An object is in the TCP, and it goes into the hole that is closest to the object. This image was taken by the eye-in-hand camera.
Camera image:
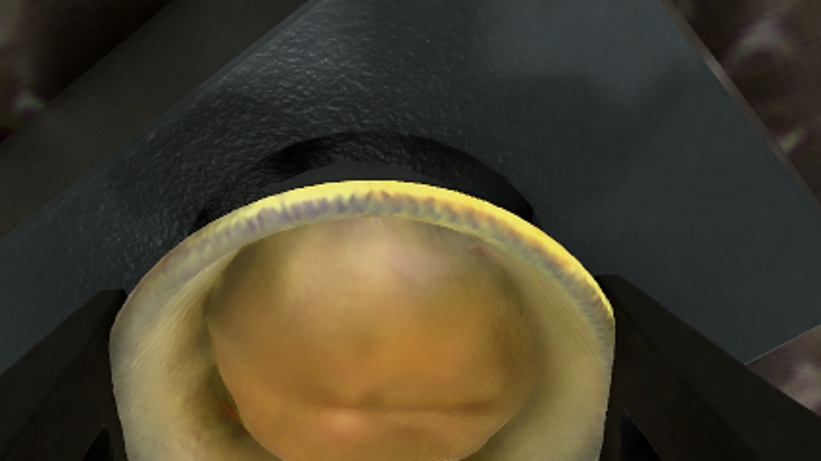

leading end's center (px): (358, 270)
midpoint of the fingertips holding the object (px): (359, 325)
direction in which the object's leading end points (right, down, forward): [0.01, -0.50, 0.87]
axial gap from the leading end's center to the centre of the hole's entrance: 0.0023 m
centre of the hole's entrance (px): (365, 287)
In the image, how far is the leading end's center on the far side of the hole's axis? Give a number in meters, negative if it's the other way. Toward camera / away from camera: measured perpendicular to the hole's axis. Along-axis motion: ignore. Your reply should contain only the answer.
-0.0046
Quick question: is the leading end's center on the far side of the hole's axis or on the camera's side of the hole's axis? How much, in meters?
0.0046 m to the camera's side
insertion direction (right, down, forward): [0.00, -0.51, 0.86]
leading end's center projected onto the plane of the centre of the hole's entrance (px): (357, 258)
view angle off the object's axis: 39°
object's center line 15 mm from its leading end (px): (361, 359)
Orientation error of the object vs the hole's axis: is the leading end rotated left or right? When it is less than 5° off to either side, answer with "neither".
neither
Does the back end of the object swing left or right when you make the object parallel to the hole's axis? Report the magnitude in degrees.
0°
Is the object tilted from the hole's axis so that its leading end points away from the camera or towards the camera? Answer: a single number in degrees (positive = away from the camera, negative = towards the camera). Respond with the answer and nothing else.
1
